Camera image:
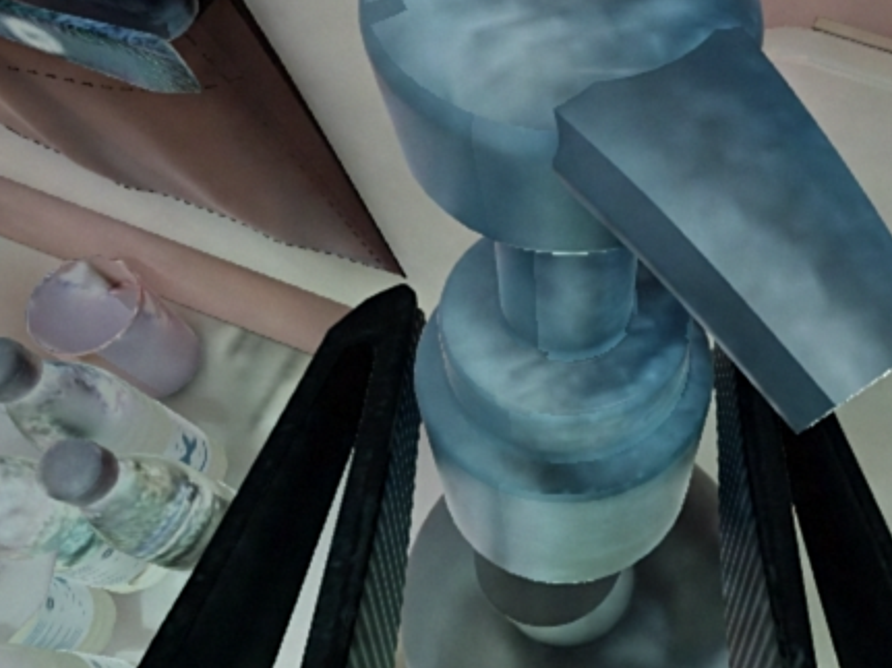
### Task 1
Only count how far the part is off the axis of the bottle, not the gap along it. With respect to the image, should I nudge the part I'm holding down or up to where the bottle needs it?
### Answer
down
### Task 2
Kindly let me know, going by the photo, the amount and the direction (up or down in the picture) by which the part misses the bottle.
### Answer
Up, 2.9 mm
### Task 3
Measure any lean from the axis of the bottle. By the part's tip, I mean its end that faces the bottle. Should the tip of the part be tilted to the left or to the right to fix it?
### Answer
The tip should be tilted to the right.
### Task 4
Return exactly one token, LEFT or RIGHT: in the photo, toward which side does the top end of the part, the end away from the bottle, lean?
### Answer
RIGHT
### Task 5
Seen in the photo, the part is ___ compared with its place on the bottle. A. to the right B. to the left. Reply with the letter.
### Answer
A
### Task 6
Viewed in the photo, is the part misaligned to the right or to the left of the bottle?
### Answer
Right
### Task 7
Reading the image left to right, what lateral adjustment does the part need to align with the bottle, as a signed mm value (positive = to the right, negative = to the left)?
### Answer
-7.1 mm
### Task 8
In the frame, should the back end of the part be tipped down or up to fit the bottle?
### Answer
down
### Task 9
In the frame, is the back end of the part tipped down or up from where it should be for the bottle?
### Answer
up
